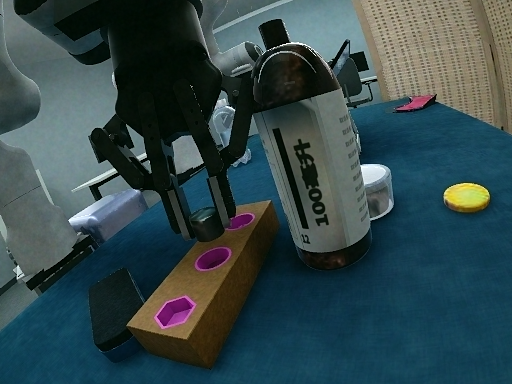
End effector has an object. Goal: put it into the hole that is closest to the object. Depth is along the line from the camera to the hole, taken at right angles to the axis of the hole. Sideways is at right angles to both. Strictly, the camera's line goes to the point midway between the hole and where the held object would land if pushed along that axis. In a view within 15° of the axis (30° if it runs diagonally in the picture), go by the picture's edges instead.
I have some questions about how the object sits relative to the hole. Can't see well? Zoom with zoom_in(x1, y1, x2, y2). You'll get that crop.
zoom_in(170, 190, 270, 290)
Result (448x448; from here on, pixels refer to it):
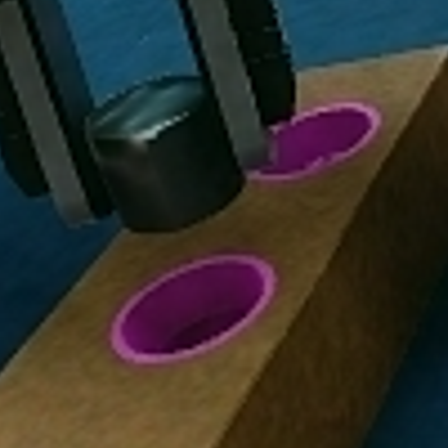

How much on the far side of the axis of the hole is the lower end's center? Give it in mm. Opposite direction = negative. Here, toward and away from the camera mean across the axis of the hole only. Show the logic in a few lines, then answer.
Lower end at (182, 198), hole at (191, 306)
Gap along the axis ≈ 21.7 mm
Pushed straight in, it lands at (230, 301)
Its miss has a component of 12.0 px closer to the camera
Scale that way ≈ 2.71 px/mm
Offset = 12.0 / 2.71 = 4.4 mm
Final answer: -4.4

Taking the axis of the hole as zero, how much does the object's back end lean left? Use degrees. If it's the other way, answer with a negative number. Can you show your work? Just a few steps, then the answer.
Lower end at (182, 198)
10 mm back along its center line: (162, 146)
If it were straight, that would be at (159, 146)
The difference has a component of 2.9 px right
At about 6.06 px/mm, that's 2.9 / 6.06 = 0.5 mm
Its back end leans asin(0.5 / 10) = 3° that way, so its lower end points left
Final answer: -3
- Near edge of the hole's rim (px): (207, 341)
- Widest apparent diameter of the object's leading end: 133 px
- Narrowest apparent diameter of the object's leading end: 57 px
